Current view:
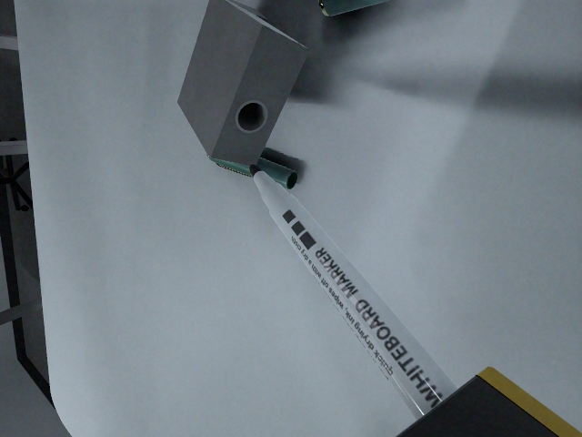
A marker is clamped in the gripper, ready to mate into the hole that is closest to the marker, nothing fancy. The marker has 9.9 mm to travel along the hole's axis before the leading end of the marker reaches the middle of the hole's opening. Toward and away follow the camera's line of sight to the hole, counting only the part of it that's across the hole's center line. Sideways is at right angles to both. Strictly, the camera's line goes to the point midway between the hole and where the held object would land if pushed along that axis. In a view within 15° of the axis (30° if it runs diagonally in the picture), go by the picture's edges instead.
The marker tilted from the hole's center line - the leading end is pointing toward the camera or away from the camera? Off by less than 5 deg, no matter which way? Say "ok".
ok

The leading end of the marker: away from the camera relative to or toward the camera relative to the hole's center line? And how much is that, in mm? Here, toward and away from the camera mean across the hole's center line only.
away, 11.6 mm

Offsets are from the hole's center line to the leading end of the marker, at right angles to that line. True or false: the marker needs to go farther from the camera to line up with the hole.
False

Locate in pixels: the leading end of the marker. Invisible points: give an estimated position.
(251, 165)

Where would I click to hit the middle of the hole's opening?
(251, 117)

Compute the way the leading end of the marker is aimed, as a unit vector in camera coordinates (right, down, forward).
[-0.48, -0.61, 0.63]

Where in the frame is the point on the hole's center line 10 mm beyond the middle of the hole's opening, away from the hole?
(261, 128)

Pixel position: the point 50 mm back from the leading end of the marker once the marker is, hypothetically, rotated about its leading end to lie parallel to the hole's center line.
(307, 244)

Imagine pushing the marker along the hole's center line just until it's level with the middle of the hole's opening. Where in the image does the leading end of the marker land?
(242, 153)

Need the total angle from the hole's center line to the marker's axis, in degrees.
2 deg
